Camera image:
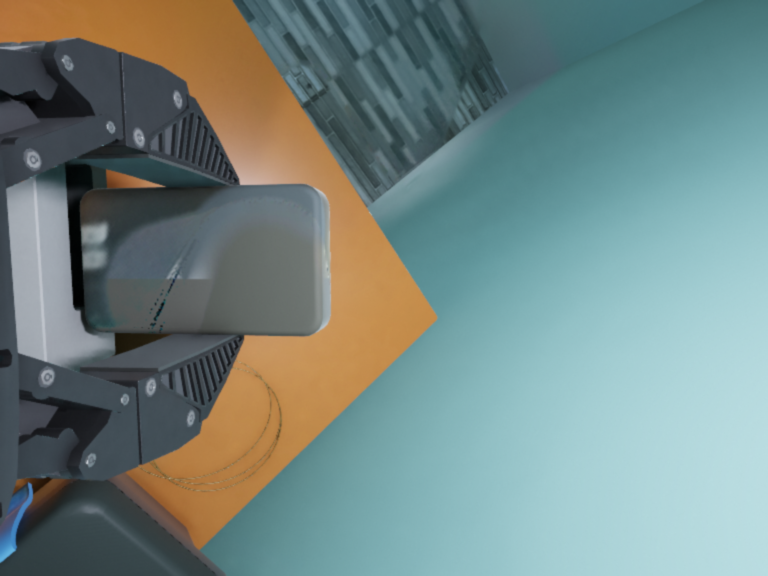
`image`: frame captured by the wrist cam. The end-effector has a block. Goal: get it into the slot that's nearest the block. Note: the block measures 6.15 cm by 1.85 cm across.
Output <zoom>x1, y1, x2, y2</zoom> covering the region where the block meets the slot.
<zoom>10, 50, 410, 450</zoom>
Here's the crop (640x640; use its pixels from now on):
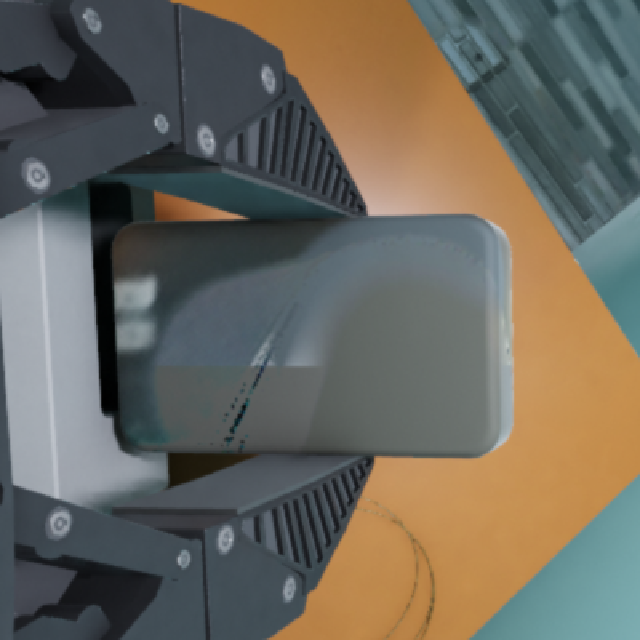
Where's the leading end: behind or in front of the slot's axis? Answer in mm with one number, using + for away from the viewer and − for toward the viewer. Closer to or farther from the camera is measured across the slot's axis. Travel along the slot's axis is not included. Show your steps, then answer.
Leading end at (136, 338), slot at (116, 296)
Gap along the axis ≈ 5.4 mm
Pushed straight in, it lands at (115, 338)
Its miss has a component of 3.8 px toward the viewer
Scale that way ≈ 1.88 px/mm
Offset = 3.8 / 1.88 = 2.0 mm
=> -2.0
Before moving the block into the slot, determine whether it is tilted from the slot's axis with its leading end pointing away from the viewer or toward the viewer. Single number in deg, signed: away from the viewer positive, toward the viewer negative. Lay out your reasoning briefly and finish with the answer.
If it were straight, the block would be seen about 65° from end-on
It's seen about 50° from end-on
Its back end leans 65 - 50 = 15° toward the viewer, so its leading end points away from the viewer
=> 15
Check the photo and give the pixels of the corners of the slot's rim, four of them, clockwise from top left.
(87, 167), (130, 185), (142, 409), (101, 419)
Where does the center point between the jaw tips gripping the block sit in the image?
(331, 337)
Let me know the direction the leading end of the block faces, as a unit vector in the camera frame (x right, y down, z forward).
[-0.99, -0.01, 0.13]
